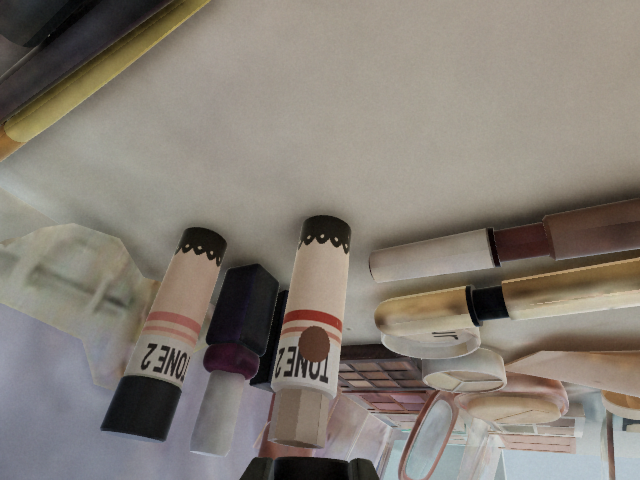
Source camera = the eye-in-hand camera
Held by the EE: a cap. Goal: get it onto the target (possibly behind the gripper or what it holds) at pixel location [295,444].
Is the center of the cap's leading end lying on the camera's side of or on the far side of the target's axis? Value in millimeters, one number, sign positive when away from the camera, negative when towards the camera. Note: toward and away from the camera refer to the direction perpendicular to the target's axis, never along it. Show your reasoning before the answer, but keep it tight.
Leading end at (312, 460), target at (295, 444)
Gap along the axis ≈ 3.2 mm
Pushed straight on, it lands at (313, 446)
Its miss has a component of 0.9 px towards the camera
Scale that way ≈ 0.47 px/mm
Offset = 0.9 / 0.47 = 1.9 mm
Answer: -1.9
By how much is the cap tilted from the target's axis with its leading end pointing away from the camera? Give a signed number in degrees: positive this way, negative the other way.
-1
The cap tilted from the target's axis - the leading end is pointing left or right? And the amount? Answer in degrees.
5° left
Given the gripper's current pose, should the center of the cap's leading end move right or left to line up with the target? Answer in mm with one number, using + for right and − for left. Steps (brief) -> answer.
Leading end at (312, 460), target at (295, 444)
Gap along the axis ≈ 3.2 mm
Pushed straight on, it lands at (313, 446)
Its miss has a component of 18.3 px right
Scale that way ≈ 3.78 px/mm
Offset = 18.3 / 3.78 = 4.8 mm
Answer: -4.8
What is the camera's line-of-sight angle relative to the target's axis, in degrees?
84
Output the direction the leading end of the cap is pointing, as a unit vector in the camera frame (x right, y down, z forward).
[0.04, -0.83, 0.56]
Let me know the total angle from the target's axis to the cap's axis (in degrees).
5
